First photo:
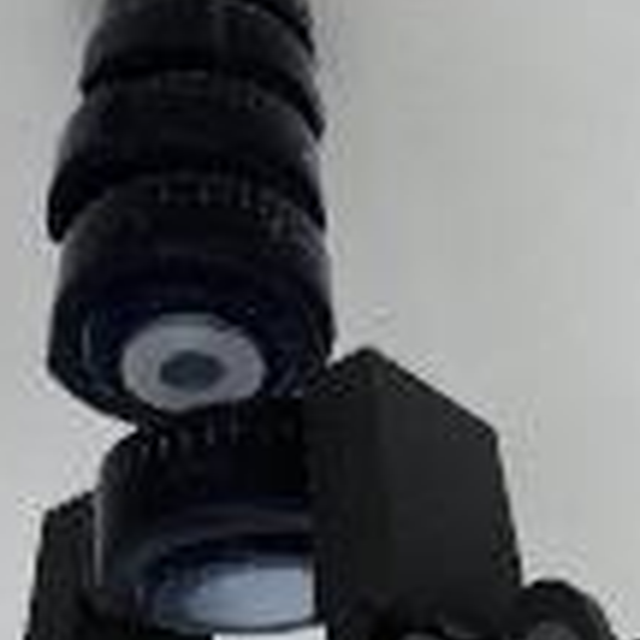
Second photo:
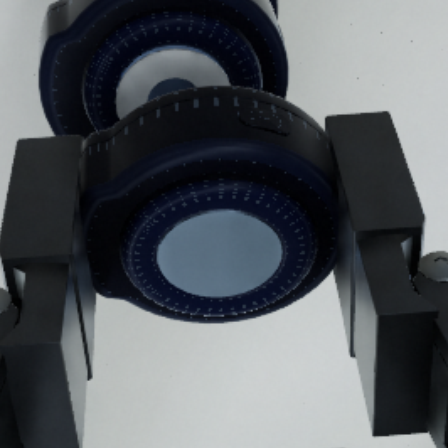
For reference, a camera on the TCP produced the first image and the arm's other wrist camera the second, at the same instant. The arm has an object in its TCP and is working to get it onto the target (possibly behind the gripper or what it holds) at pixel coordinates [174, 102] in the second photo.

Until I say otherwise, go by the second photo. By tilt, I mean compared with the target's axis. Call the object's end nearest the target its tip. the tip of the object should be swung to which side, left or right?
left

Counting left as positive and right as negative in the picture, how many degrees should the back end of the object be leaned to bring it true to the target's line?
-4°

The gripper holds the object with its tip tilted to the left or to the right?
The tip is tilted to the right.

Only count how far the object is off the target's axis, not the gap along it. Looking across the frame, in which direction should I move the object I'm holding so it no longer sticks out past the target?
To the left.

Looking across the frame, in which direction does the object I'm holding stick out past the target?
To the right.

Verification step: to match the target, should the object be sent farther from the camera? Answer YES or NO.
NO

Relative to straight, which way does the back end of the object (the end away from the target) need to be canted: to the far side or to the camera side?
Camera side
